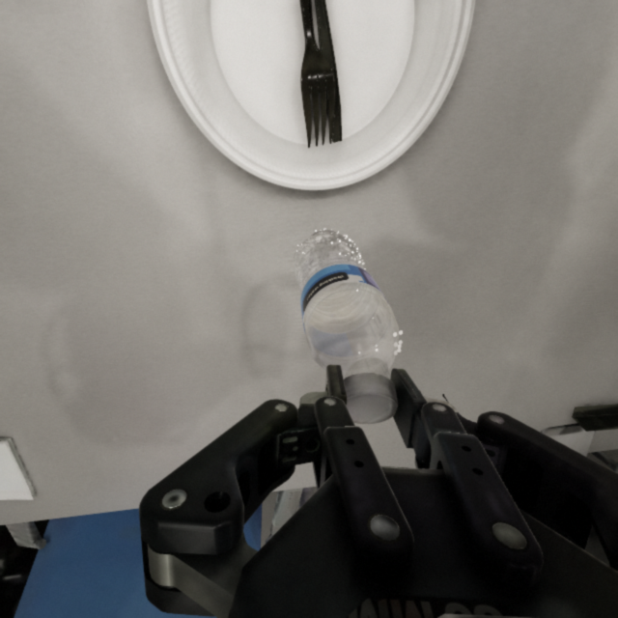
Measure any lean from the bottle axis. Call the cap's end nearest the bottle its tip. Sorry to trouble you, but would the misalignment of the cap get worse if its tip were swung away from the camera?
No
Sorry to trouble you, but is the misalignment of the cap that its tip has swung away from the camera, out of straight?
No
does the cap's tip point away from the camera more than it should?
no
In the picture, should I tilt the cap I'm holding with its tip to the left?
Yes
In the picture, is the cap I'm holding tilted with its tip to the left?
No
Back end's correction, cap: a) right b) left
a
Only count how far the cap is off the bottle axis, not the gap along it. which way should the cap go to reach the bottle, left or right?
right
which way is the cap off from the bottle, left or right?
left
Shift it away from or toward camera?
Away
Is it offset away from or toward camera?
Toward
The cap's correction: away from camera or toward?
Away from the camera.
